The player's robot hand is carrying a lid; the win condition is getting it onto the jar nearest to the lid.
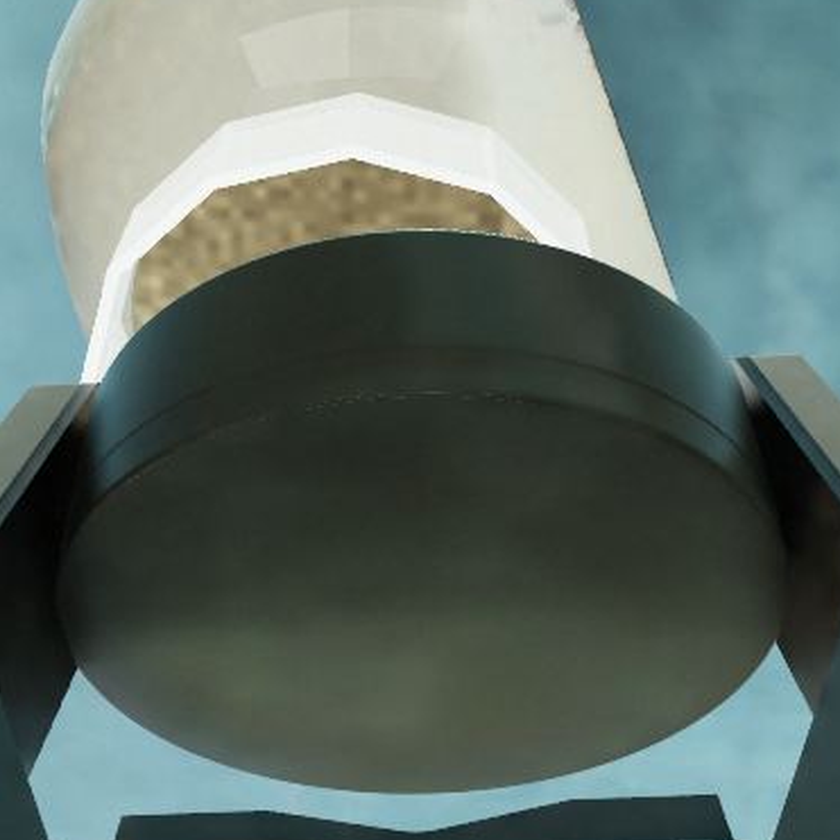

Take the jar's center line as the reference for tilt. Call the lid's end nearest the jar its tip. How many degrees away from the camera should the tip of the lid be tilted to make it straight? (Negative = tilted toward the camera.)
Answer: 17°
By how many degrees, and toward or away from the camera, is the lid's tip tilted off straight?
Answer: 17 degrees, toward the camera.
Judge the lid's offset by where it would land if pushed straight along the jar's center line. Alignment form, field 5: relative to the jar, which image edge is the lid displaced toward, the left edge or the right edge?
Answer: Right edge
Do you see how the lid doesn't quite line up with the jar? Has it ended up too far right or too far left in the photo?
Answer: It's ended up too far right.
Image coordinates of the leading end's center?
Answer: [418, 461]
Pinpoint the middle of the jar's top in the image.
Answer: [352, 395]
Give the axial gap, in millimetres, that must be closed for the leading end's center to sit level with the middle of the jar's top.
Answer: 10.7 mm
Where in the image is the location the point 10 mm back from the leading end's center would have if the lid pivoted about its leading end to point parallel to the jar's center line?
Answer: [418, 532]
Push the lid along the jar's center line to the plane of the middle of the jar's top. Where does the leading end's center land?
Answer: [418, 396]
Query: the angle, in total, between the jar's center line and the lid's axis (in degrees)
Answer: 17 degrees
